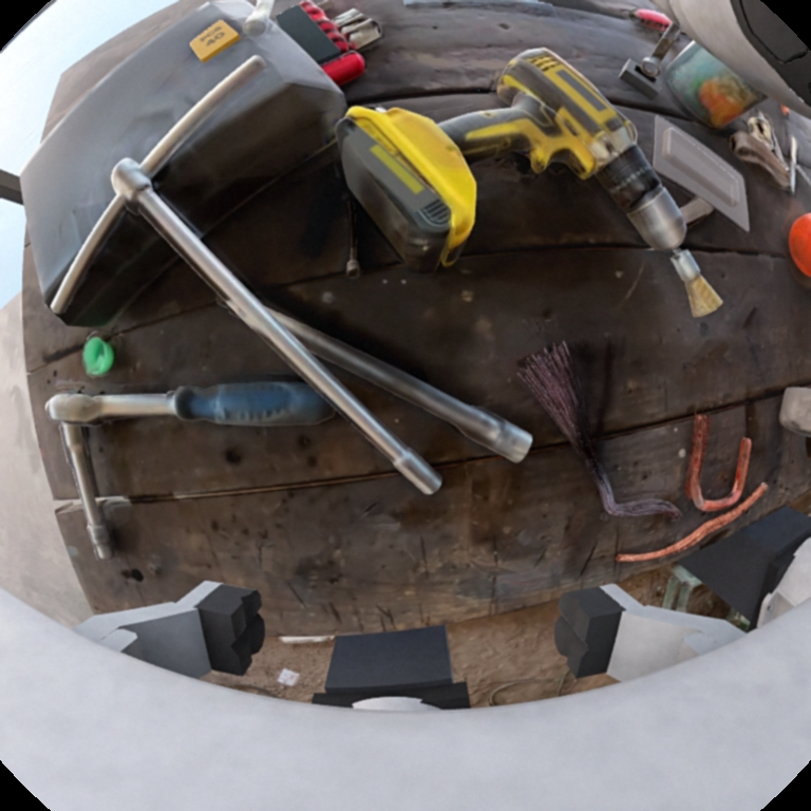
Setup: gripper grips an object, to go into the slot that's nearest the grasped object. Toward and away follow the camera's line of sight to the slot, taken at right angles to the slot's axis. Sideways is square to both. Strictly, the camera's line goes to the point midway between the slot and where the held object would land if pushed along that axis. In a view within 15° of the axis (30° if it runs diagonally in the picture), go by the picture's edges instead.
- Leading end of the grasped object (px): (646,73)
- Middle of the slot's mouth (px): (645,74)
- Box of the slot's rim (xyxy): [634, 64, 657, 85]
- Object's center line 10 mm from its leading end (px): (650,67)
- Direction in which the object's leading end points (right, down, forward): [0.08, -0.08, 0.99]
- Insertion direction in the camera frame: [0.00, -0.12, 0.99]
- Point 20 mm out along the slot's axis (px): (654,64)
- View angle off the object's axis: 57°
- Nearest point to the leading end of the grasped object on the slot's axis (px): (647,73)
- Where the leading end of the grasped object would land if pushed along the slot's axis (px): (645,74)
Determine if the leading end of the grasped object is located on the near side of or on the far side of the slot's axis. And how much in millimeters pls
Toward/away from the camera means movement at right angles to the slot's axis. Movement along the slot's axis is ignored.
Can't tell exactly from this view: probably between 7.0 mm to the near side and 4.0 mm to the far side. A closer look or another angle would help.
